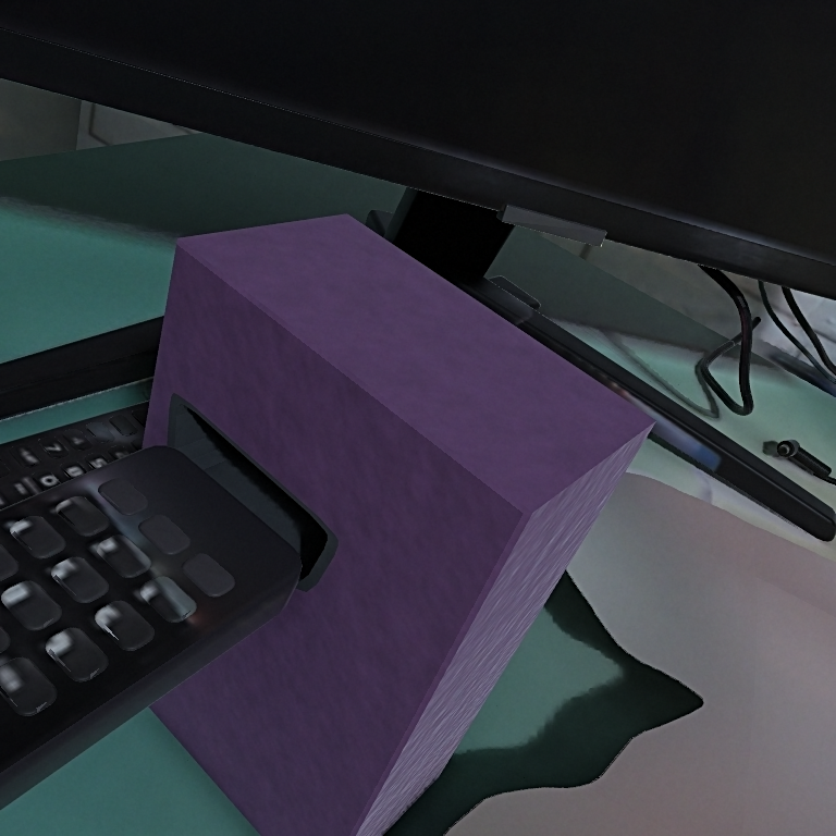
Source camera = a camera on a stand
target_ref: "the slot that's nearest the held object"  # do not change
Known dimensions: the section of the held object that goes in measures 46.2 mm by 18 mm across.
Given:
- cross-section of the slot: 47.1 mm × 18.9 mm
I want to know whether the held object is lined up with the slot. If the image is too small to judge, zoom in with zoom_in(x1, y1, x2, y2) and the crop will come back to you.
zoom_in(0, 250, 470, 720)
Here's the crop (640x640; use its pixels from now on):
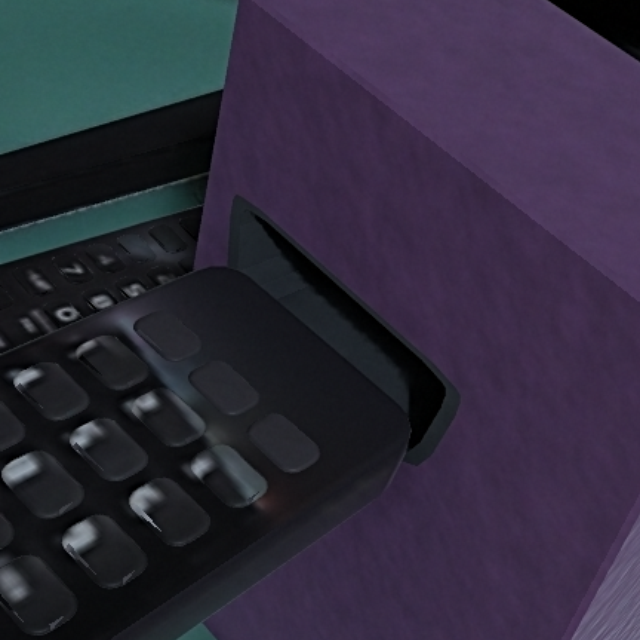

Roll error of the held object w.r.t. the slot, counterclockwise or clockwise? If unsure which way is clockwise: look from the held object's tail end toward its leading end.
Counterclockwise

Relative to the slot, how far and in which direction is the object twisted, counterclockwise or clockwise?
It's twisted 1.5° counterclockwise.

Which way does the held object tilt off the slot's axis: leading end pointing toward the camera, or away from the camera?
Toward

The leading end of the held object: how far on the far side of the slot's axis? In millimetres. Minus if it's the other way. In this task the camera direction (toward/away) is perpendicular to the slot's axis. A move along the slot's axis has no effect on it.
3.9

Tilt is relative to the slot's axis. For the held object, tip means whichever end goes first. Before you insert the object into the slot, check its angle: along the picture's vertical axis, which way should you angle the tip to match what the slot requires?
Down

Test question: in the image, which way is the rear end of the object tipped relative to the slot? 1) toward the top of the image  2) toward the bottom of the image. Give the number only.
2

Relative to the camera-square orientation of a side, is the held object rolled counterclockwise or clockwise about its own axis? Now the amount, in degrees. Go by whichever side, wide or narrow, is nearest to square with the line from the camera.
33.2° counterclockwise

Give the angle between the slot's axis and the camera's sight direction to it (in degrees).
55.0

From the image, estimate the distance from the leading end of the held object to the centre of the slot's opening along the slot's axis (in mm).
2.4

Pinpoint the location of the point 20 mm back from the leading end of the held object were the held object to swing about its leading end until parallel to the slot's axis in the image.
(209, 424)

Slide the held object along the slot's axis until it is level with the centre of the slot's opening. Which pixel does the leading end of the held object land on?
(328, 365)
